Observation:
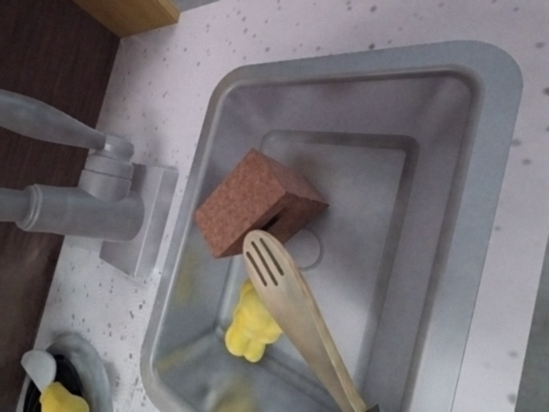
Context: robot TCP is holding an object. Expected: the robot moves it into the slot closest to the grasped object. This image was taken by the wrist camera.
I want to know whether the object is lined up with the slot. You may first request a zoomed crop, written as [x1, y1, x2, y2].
[70, 82, 400, 412]
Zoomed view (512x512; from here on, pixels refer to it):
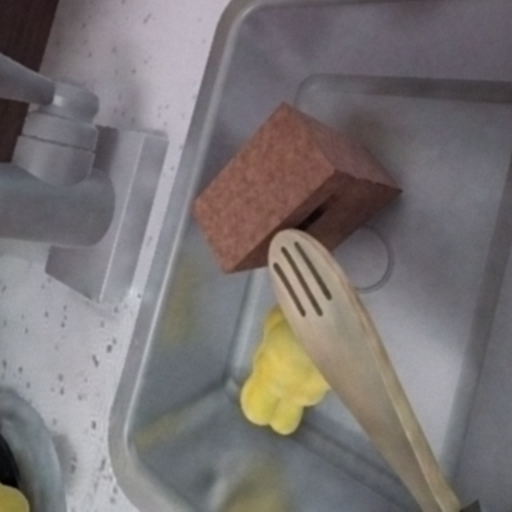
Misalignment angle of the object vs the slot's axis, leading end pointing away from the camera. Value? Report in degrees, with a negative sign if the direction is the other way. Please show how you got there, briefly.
If it were straight, the object would be seen about 71° from end-on
It's seen about 71° from end-on
Its back end leans 71 - 71 = 0°
Answer: 0
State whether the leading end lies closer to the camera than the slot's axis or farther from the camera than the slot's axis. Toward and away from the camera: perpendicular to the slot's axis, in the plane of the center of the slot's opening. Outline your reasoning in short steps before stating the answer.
Leading end at [276, 234], slot at [307, 222]
Gap along the axis ≈ 2.1 mm
Pushed straight in, it lands at [274, 230]
Its miss has a component of 11.5 px closer to the camera
Scale that way ≈ 0.84 px/mm
Offset = 11.5 / 0.84 = 13.7 mm
Answer: Closer
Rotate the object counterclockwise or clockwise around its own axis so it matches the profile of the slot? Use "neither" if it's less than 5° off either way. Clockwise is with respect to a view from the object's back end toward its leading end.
Clockwise
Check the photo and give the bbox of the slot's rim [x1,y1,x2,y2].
[272, 193, 341, 249]
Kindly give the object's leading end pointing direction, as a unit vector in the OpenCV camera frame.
[-0.53, -0.77, 0.36]
